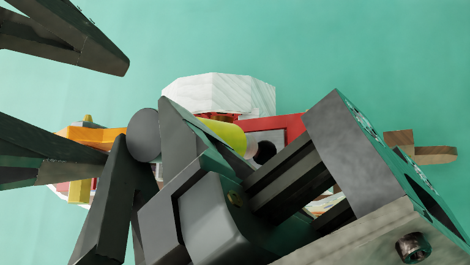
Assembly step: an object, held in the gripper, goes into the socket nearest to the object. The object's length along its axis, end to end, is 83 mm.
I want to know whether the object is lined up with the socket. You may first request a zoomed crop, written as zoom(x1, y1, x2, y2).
zoom(190, 100, 290, 200)
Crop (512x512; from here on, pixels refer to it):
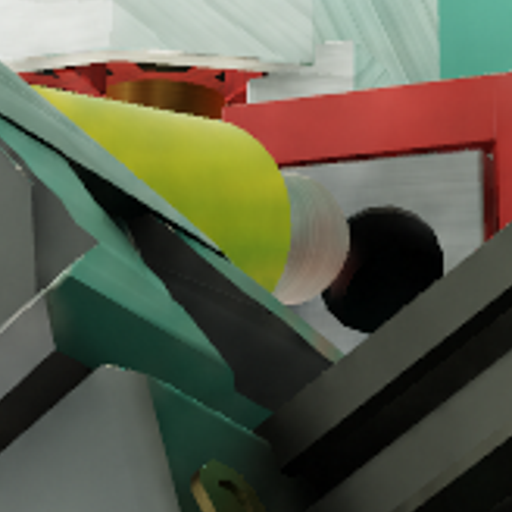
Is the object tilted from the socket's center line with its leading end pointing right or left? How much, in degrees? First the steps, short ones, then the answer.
Leading end at (303, 240)
20 mm back along its center line: (204, 229)
If it were straight, that would be at (232, 192)
The difference has a component of 30.6 px left
At about 9.16 px/mm, that's 30.6 / 9.16 = 3.3 mm
Its tail end leans asin(3.3 / 20) = 9° that way, so its leading end points right
Answer: 9° right
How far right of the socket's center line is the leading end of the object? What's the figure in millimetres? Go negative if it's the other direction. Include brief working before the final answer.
Leading end at (303, 240), socket at (379, 269)
Gap along the axis ≈ 9.7 mm
Pushed straight in, it lands at (333, 261)
Its miss has a component of 45.9 px left
Scale that way ≈ 8.46 px/mm
Offset = 45.9 / 8.46 = 5.4 mm
Answer: -5.4
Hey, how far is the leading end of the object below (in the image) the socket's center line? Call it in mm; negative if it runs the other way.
-1.4
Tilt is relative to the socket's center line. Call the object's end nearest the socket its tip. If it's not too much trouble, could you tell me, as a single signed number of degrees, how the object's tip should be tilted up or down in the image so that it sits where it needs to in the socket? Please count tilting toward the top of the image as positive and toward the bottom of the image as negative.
-10°
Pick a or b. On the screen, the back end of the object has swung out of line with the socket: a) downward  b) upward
a
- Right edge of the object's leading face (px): (354, 233)
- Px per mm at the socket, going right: 8.5
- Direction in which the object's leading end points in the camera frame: [0.53, 0.08, 0.85]
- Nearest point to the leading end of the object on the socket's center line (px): (350, 248)
